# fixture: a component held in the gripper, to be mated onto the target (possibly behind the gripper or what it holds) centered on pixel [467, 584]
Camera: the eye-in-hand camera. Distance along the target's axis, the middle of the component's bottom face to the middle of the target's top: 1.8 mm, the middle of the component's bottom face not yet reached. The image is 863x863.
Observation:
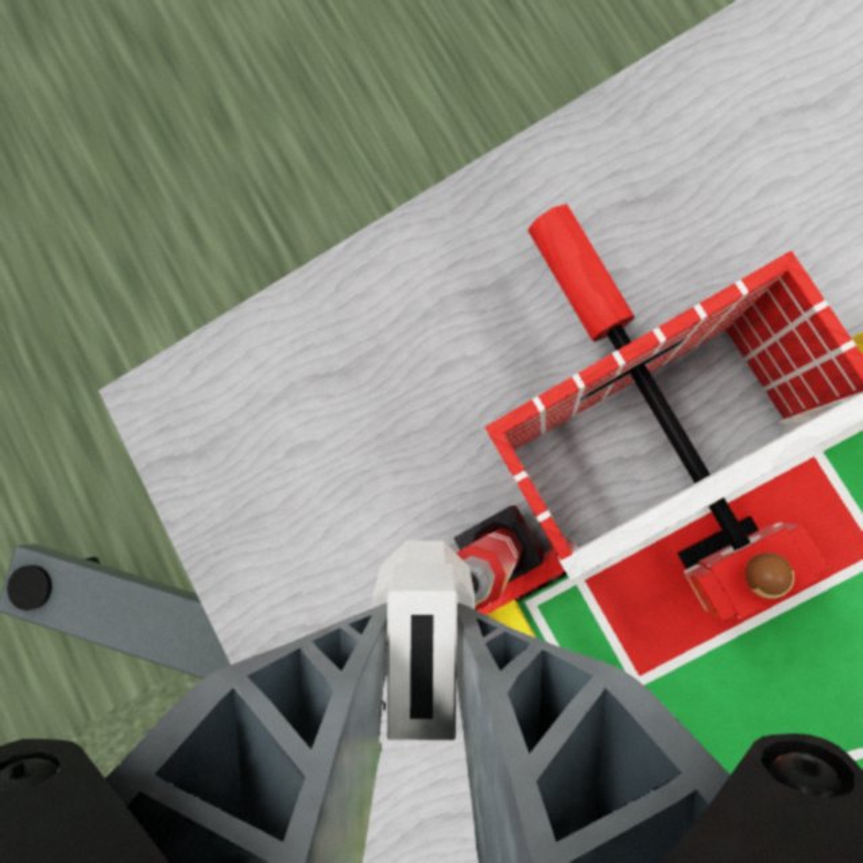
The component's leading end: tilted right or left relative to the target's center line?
Left
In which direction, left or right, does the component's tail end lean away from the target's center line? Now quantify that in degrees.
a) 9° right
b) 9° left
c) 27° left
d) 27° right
a
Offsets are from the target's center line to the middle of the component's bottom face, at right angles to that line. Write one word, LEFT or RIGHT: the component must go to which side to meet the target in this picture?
RIGHT
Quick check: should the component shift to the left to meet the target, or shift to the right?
It should shift to the right.
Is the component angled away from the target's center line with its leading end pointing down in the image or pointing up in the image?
Up
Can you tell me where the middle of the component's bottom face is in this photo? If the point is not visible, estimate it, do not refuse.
(424, 584)
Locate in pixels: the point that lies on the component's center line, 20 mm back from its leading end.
(423, 621)
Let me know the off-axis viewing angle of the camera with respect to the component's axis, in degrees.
16
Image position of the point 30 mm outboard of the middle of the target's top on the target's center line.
(445, 607)
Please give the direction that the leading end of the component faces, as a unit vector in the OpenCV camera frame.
[0.00, -0.08, 1.00]
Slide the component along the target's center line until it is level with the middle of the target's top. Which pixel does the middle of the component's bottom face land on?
(426, 583)
